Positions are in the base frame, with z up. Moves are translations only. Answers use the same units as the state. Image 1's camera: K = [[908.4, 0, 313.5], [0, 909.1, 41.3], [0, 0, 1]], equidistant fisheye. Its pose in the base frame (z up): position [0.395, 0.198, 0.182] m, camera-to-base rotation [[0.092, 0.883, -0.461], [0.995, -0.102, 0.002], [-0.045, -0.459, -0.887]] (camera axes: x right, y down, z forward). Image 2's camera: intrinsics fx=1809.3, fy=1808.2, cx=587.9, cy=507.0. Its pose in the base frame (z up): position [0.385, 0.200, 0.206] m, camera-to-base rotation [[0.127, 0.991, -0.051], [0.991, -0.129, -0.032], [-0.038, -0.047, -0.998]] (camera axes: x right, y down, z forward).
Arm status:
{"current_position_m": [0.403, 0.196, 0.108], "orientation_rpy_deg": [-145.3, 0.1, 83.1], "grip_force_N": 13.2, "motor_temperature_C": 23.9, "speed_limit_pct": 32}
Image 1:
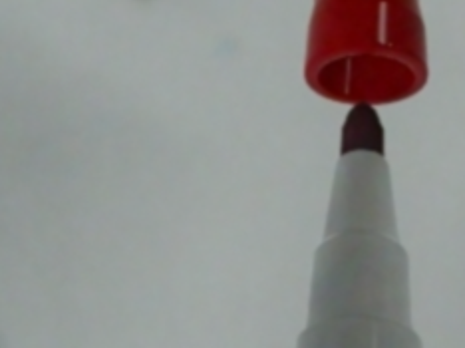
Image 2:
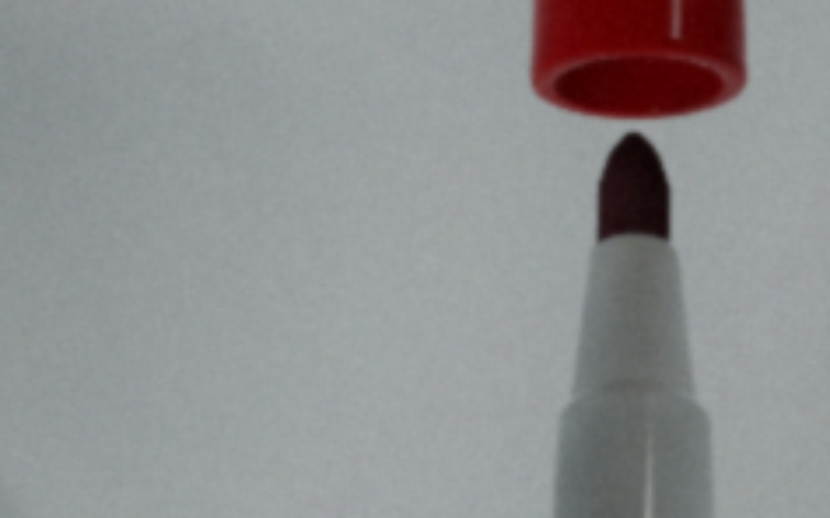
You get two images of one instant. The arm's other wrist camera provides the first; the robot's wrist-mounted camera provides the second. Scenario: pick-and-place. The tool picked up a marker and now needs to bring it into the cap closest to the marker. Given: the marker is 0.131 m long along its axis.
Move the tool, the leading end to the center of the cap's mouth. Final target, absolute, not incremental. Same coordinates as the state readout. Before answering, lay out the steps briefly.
Now at [0.403, 0.196, 0.108]
Move by [-0.003, 0.001, -0.001]
x: 0.403 - 0.003 = 0.400
y: 0.196 + 0.001 = 0.197
z: 0.108 - 0.001 = 0.107
Final answer: [0.400, 0.197, 0.107]
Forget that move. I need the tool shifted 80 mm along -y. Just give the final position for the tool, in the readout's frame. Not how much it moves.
[0.403, 0.116, 0.108]
